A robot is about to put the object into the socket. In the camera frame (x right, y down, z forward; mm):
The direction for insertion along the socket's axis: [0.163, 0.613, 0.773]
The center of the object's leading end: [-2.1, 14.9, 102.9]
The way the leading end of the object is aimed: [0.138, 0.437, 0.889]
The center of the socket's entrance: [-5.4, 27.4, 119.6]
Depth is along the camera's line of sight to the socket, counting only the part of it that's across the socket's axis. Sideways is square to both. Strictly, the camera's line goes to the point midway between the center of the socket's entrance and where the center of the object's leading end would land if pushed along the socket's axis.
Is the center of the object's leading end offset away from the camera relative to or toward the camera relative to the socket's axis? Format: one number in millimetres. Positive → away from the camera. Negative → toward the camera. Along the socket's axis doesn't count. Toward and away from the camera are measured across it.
-3
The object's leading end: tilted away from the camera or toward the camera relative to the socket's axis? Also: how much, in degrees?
away, 12°
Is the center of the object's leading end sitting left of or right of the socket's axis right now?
right
